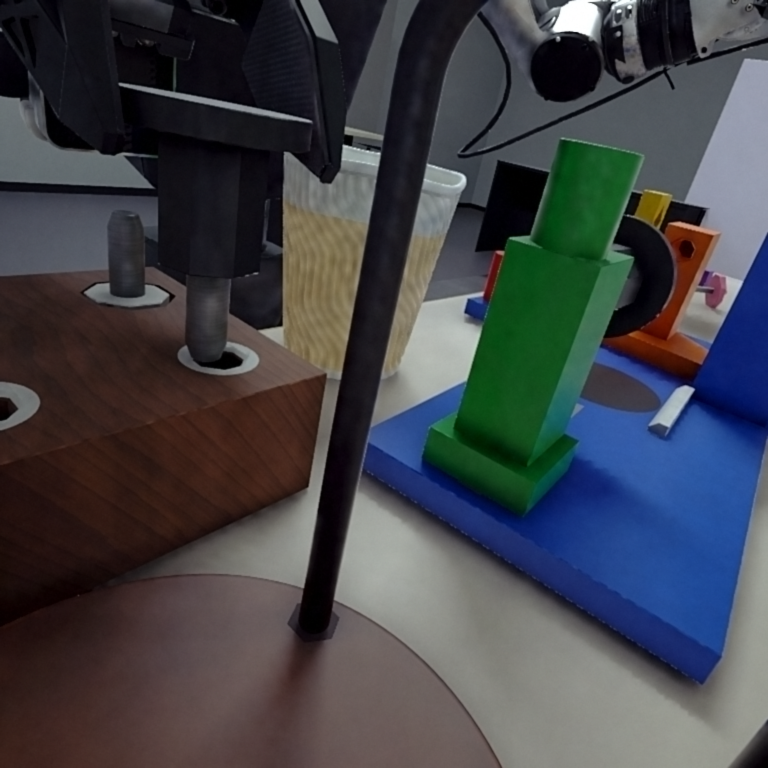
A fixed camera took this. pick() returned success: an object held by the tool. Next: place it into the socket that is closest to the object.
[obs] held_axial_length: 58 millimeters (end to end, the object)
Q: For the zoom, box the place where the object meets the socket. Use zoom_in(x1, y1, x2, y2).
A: zoom_in(80, 210, 310, 440)
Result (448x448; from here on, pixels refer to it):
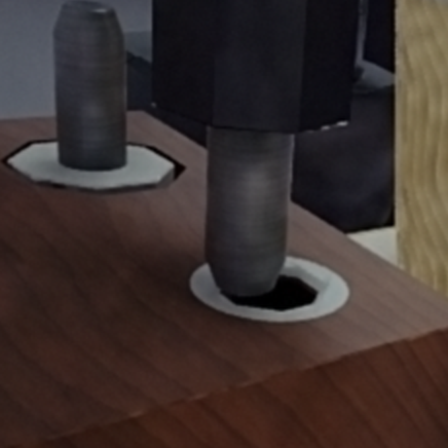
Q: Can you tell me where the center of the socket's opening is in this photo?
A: (270, 285)
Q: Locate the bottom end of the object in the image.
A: (244, 284)
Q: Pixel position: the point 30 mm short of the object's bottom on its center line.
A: (254, 54)
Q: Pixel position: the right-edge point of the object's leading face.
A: (277, 286)
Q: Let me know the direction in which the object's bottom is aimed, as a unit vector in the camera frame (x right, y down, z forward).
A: [-0.18, 0.88, 0.43]
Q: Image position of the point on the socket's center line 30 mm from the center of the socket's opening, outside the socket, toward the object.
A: (285, 60)
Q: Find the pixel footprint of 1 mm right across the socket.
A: 7.9
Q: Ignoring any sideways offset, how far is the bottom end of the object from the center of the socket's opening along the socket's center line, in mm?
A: 0 mm
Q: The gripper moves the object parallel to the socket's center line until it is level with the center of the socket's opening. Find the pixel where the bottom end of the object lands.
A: (244, 288)
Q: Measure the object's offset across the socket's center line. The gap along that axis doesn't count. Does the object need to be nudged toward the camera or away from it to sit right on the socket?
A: Away from it
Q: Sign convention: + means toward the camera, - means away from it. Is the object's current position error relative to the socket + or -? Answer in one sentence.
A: The error is +.
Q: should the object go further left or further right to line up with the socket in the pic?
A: further right
